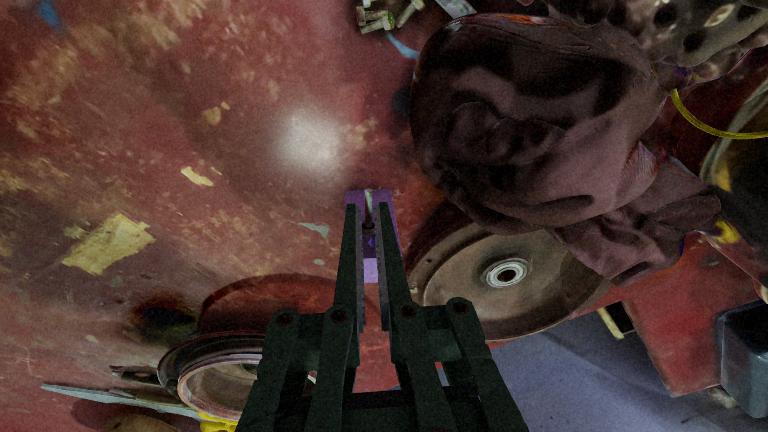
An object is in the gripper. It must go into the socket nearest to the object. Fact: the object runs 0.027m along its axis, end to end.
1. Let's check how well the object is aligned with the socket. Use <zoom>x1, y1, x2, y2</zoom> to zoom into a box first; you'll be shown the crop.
<zoom>320, 160, 430, 270</zoom>
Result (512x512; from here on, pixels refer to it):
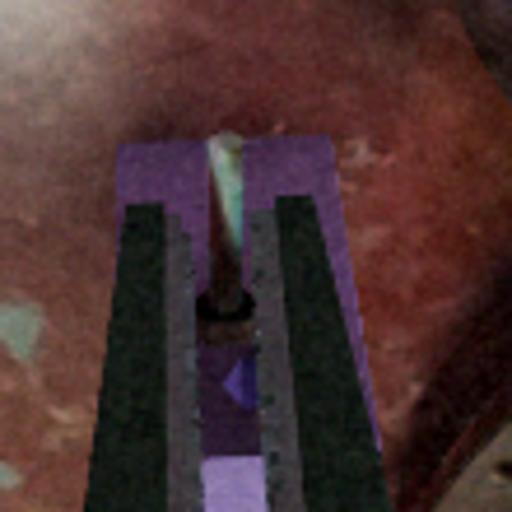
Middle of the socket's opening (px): (260, 382)
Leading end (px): (225, 329)
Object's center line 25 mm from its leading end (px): (219, 154)
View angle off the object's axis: 54°
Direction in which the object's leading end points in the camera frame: [0.00, 0.84, 0.55]
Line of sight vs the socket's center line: 46°
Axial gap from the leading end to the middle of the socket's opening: 15.1 mm
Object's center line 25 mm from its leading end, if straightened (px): (220, 169)
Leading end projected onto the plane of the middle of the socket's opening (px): (227, 414)
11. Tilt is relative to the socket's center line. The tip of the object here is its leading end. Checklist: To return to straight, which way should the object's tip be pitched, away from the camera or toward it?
The tip should be pitched 7° away from the camera.
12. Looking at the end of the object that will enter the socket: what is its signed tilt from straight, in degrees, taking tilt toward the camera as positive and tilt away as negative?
7°
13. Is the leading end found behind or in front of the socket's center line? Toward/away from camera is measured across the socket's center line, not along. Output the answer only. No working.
In front
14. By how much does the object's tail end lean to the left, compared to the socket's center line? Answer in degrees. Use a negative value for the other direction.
0
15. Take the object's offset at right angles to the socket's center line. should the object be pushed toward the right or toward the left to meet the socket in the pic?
toward the right
